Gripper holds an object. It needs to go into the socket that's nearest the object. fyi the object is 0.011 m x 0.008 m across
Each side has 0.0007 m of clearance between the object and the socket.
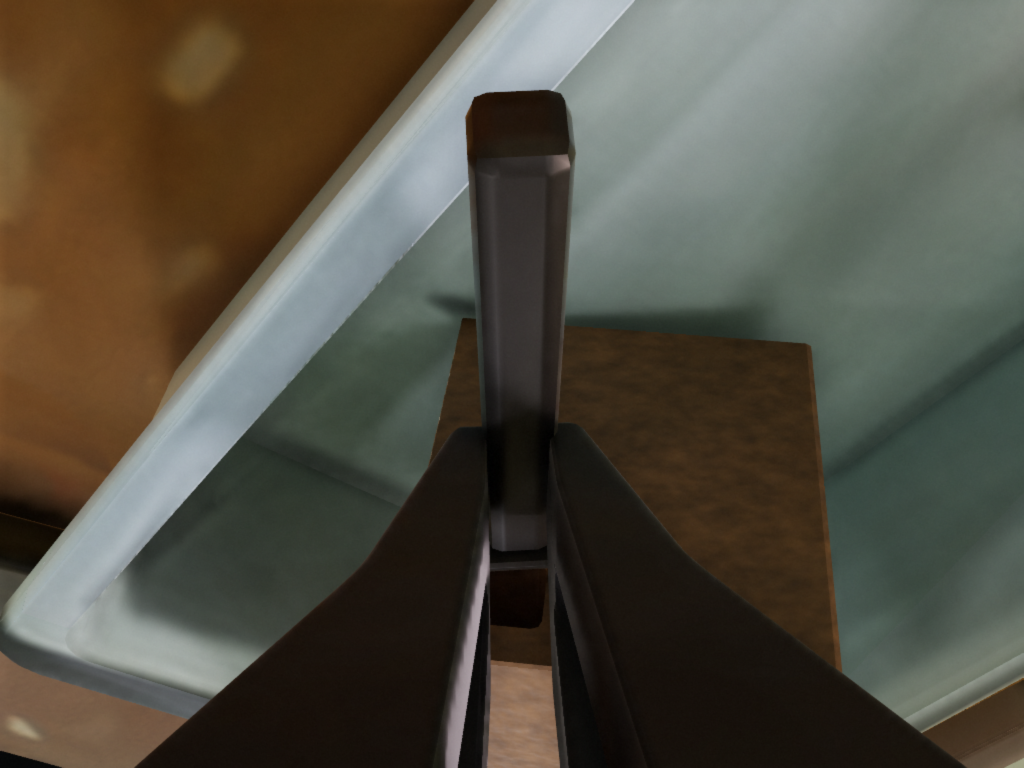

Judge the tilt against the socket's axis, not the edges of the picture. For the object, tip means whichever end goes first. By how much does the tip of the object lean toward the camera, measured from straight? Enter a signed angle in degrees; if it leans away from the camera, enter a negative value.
-16°

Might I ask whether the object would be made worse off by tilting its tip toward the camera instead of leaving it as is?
No

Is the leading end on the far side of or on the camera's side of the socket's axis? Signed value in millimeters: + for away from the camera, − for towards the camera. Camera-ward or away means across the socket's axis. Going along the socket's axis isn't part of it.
3

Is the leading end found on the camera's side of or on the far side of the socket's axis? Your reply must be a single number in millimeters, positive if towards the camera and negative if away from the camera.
-3

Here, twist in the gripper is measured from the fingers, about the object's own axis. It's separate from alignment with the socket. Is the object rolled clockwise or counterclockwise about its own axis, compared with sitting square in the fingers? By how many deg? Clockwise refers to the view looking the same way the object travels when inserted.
2° counterclockwise

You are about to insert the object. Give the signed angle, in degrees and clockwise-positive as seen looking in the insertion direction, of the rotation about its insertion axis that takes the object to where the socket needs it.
+10°

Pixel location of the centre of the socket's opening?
(491, 589)

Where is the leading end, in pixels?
(505, 540)

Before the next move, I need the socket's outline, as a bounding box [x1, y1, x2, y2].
[430, 552, 549, 629]

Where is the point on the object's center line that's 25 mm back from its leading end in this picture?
(503, 439)

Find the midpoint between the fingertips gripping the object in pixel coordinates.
(517, 473)

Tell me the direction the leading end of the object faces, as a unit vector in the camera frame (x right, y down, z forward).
[0.00, 0.50, 0.86]

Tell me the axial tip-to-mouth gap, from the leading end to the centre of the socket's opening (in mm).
5

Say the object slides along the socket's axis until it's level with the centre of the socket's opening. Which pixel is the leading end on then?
(505, 565)
